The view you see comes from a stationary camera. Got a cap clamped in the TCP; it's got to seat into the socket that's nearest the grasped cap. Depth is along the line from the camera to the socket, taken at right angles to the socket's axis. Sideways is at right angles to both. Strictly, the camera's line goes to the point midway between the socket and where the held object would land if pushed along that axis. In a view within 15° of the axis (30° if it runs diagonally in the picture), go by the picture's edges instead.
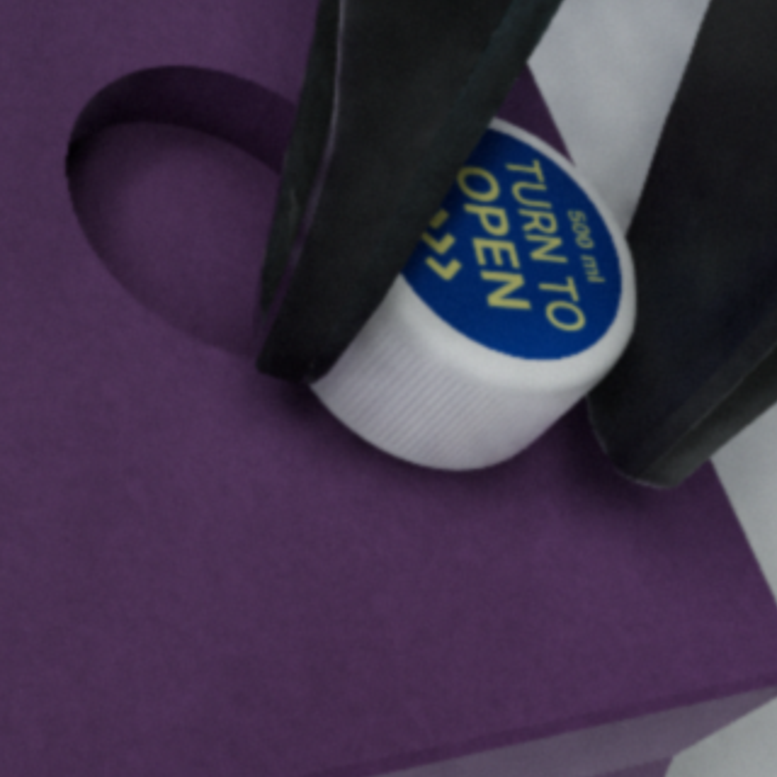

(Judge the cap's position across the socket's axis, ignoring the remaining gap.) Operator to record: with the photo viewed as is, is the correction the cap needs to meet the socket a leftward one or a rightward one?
Leftward
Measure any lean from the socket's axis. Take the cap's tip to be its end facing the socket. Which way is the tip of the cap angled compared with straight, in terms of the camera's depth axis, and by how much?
Away from the camera, 5°
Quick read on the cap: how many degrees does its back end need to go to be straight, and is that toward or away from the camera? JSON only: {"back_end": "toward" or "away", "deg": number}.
{"back_end": "away", "deg": 5}
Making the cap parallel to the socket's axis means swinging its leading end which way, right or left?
left
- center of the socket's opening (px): (236, 203)
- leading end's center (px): (421, 324)
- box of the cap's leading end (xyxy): [276, 194, 557, 471]
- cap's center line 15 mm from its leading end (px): (498, 241)
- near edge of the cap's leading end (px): (346, 427)
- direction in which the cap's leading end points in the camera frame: [-0.44, 0.58, 0.68]
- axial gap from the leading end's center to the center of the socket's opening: 2.7 mm
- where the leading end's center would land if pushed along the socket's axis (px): (407, 339)
